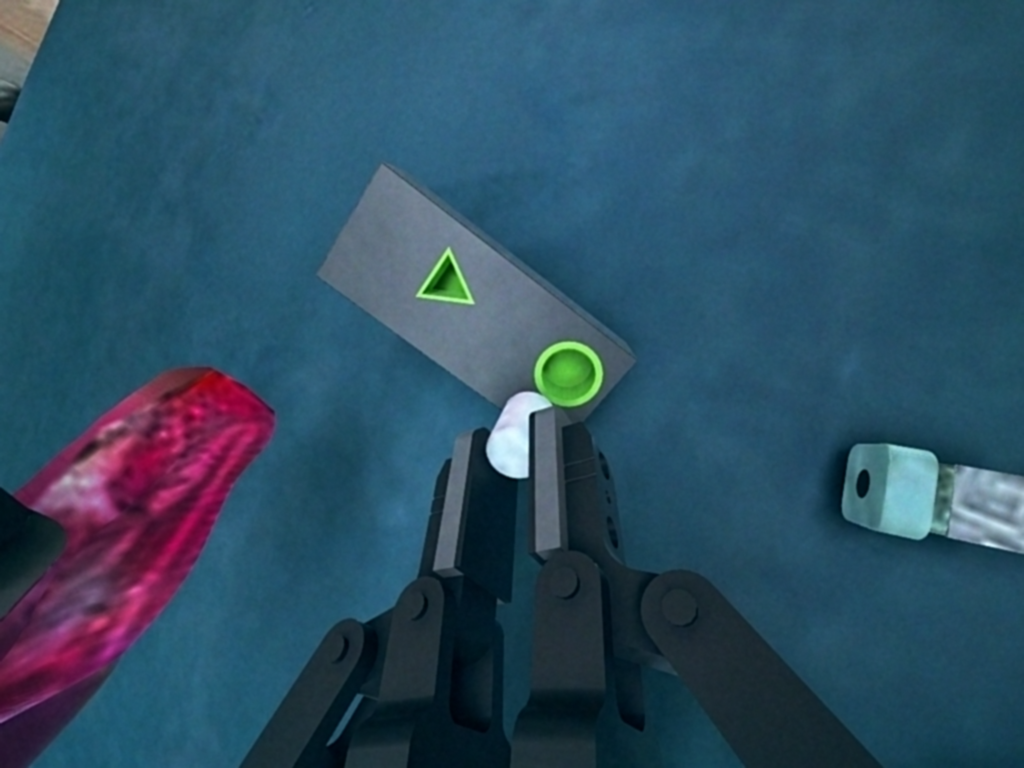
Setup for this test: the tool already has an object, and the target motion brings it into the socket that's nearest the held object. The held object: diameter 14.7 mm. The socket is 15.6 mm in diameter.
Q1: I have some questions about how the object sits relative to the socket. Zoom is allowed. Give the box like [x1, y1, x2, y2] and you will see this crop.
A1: [430, 270, 650, 490]
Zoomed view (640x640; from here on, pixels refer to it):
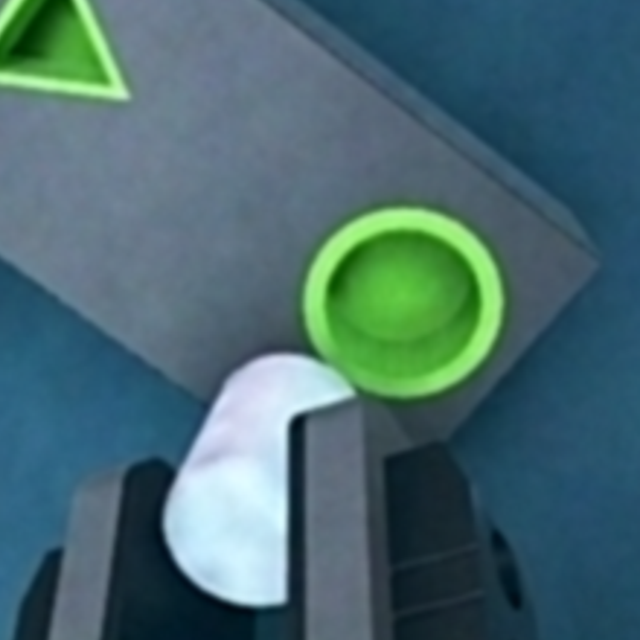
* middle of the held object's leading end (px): (293, 416)
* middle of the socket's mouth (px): (402, 304)
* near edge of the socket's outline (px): (404, 228)
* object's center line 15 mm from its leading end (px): (260, 500)
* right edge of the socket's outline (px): (482, 306)
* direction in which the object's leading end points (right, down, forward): [0.23, -0.44, 0.87]
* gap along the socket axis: 7 mm
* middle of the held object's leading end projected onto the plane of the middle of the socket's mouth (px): (296, 390)
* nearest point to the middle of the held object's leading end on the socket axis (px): (405, 327)

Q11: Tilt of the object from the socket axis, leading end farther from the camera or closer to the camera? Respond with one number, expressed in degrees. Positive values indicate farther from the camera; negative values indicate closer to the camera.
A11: -8.7

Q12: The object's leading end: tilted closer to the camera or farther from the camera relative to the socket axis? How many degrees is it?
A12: 8.7 deg closer

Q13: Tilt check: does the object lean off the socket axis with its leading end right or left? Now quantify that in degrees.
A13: 8.8 deg right

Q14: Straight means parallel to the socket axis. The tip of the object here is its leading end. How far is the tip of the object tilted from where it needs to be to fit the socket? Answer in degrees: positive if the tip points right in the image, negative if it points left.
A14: +8.8°

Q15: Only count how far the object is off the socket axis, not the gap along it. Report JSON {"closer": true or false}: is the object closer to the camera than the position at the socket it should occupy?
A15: {"closer": false}

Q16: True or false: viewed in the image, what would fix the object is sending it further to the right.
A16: True

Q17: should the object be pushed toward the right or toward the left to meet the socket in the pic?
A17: toward the right
